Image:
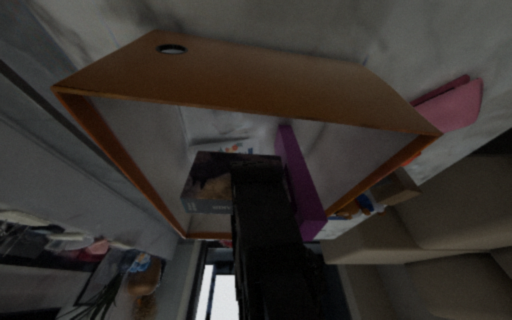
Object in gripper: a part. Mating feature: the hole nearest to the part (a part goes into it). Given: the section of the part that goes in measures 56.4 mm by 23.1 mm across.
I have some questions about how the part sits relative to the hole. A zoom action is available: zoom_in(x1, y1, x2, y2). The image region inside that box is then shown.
zoom_in(160, 70, 360, 270)
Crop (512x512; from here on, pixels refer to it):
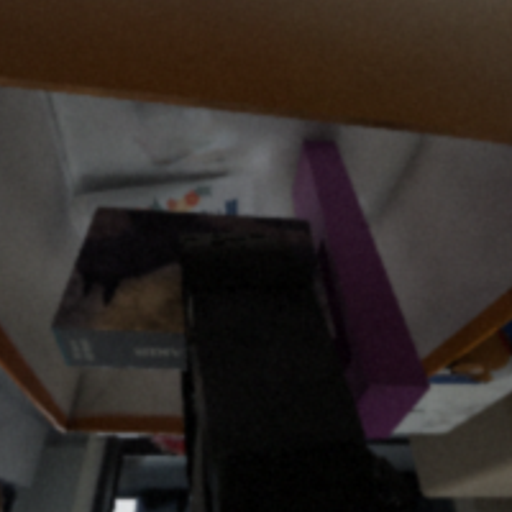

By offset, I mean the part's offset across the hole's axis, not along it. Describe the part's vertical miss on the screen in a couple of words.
Too far up

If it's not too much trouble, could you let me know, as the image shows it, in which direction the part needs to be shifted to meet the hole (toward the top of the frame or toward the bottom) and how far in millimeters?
Toward the bottom of the frame, 7.2 mm

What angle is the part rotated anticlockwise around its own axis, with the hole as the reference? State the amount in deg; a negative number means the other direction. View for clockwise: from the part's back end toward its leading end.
-1.5

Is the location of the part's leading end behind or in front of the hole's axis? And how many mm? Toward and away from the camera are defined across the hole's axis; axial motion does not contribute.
Can't tell exactly from this view: somewhere between 14.0 mm in front and 1.0 mm behind. I'd look again from closer, or from another side.

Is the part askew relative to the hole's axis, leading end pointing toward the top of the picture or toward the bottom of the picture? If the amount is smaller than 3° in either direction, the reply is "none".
none

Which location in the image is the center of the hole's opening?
[327, 308]

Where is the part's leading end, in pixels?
[314, 289]

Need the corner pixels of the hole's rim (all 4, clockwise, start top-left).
[322, 236], [352, 358], [332, 395], [310, 275]

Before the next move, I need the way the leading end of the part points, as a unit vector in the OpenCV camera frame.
[0.99, 0.06, 0.10]

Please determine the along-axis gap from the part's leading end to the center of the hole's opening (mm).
6.4 mm

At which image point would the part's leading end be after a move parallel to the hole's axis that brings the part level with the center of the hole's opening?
[330, 290]

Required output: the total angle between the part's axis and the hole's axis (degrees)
1.4°
